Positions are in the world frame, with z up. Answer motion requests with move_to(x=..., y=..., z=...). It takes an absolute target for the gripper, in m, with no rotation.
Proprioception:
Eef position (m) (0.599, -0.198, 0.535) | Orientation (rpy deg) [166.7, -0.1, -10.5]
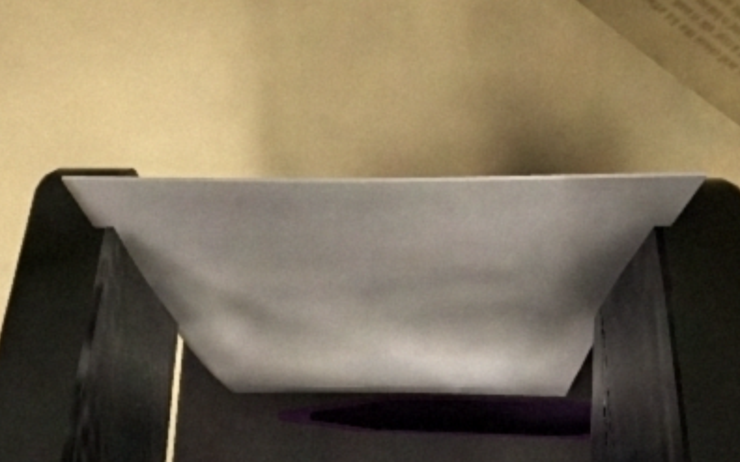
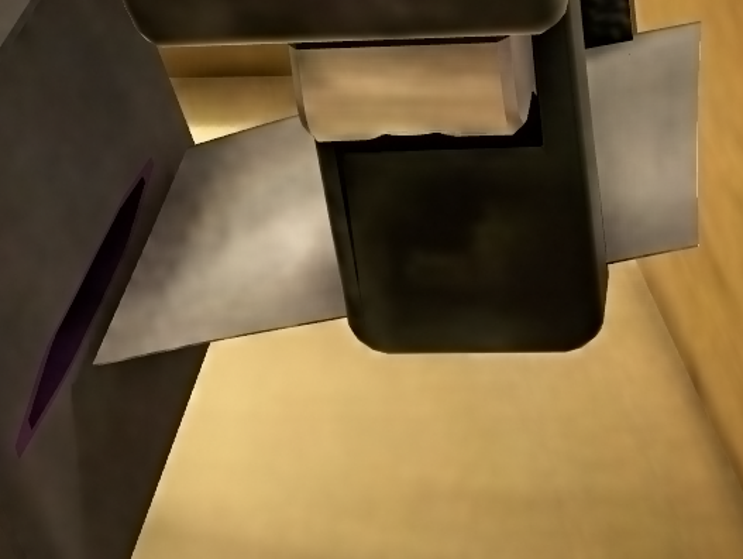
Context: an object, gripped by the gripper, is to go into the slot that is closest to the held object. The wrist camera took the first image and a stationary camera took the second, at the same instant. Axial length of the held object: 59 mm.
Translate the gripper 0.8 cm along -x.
move_to(x=0.591, y=-0.198, z=0.535)
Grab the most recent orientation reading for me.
[166.7, -0.1, -10.5]
